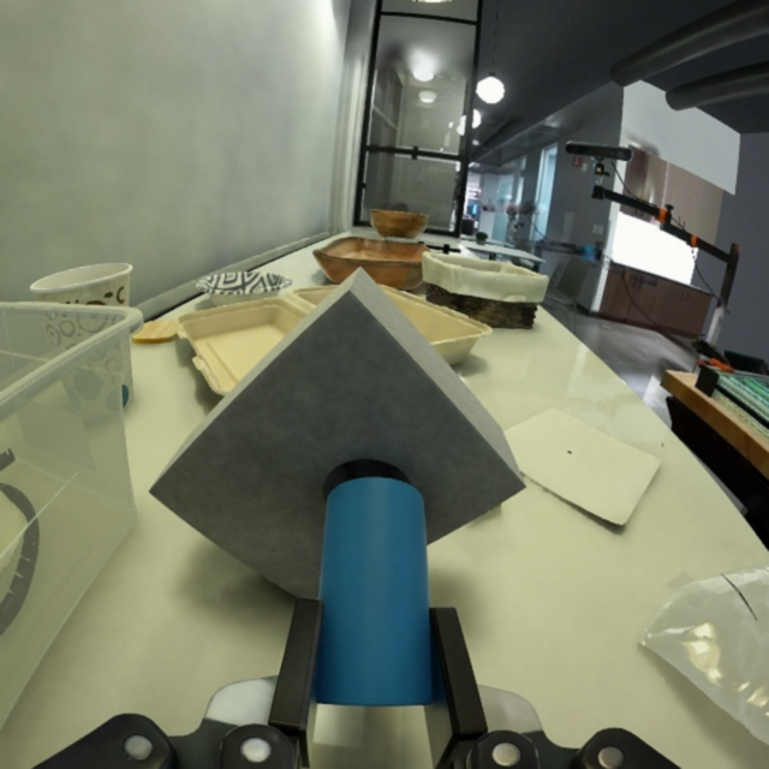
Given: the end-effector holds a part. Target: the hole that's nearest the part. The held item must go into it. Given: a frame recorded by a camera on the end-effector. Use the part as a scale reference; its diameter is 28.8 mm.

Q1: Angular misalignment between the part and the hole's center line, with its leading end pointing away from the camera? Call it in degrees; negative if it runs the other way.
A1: -16

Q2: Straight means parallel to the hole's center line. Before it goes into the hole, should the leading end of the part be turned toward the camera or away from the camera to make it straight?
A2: away

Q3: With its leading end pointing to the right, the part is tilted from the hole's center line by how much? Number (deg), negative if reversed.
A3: -2

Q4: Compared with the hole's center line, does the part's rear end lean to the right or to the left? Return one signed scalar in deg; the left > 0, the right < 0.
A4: -2

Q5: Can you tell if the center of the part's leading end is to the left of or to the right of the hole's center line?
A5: right

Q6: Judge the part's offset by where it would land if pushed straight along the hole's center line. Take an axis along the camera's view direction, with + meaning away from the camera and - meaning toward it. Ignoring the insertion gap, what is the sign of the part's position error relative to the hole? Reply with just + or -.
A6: -

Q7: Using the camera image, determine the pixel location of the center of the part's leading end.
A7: [375, 502]

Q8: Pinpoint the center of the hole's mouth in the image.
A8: [367, 494]

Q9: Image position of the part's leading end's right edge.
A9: [423, 503]

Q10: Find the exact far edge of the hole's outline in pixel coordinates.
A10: [366, 525]

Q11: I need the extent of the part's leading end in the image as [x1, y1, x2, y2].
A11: [327, 476, 423, 524]

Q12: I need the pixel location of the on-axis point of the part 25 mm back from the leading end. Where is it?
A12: [374, 581]

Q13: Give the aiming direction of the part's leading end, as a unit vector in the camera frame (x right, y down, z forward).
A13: [0.00, -0.67, 0.74]

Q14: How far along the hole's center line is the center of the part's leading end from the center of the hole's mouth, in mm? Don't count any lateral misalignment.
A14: 10 mm

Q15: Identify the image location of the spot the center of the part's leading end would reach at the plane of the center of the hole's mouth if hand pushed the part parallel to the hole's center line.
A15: [376, 481]

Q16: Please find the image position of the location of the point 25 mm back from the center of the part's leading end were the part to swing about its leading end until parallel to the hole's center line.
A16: [372, 569]

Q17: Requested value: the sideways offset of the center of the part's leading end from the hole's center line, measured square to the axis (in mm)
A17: 6
